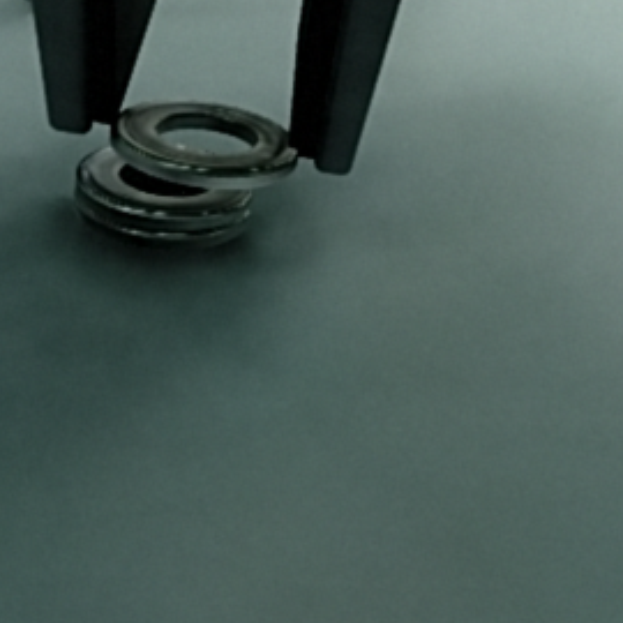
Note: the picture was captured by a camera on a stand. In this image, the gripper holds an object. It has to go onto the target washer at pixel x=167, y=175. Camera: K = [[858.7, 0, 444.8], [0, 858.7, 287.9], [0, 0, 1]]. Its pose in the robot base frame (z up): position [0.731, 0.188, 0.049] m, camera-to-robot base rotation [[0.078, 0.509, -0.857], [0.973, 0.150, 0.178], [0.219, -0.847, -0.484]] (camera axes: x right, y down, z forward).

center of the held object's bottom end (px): [206, 149]
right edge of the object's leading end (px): [296, 160]
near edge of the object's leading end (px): [204, 189]
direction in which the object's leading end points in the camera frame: [-0.22, 0.84, 0.49]
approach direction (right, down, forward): [-0.22, 0.85, 0.48]
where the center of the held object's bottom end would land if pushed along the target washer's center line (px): [201, 197]

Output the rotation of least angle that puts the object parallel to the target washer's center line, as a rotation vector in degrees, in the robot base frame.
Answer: [0, 0, 0]

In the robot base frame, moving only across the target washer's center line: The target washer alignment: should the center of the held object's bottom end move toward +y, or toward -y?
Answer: -y

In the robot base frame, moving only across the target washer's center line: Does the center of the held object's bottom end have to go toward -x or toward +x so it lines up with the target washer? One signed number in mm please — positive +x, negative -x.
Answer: -4

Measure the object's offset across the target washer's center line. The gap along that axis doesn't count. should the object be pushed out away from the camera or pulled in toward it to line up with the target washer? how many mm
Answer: pushed out away from the camera, 5 mm

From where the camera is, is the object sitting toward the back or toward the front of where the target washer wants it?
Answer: front

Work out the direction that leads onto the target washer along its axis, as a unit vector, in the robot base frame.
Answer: [0.00, 0.00, -1.00]
